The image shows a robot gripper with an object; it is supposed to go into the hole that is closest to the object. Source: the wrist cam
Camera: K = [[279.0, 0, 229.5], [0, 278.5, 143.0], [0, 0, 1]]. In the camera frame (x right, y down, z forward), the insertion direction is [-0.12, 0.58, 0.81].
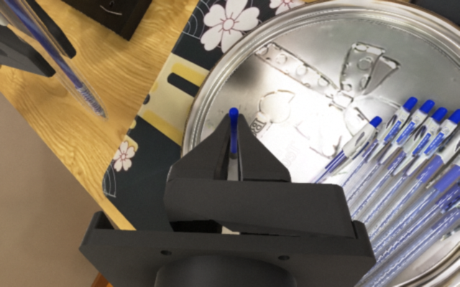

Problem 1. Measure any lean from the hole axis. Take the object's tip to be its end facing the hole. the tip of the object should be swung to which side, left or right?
left
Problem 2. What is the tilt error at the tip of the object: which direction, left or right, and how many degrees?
Right, 6°
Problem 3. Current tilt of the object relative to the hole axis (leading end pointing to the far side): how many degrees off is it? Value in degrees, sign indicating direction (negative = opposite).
10
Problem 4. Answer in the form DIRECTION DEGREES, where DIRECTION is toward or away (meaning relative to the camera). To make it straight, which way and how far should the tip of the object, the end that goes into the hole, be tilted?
toward 10
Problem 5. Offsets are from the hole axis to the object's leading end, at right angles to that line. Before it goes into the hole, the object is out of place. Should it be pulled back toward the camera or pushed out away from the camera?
Pulled back
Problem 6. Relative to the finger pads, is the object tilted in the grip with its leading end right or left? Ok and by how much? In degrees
0°
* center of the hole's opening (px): (233, 155)
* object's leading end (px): (234, 150)
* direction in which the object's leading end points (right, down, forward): [0.02, 0.45, 0.89]
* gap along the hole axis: 5.4 mm
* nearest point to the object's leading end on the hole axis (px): (234, 152)
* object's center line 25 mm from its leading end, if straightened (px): (238, 130)
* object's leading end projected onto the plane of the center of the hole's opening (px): (233, 153)
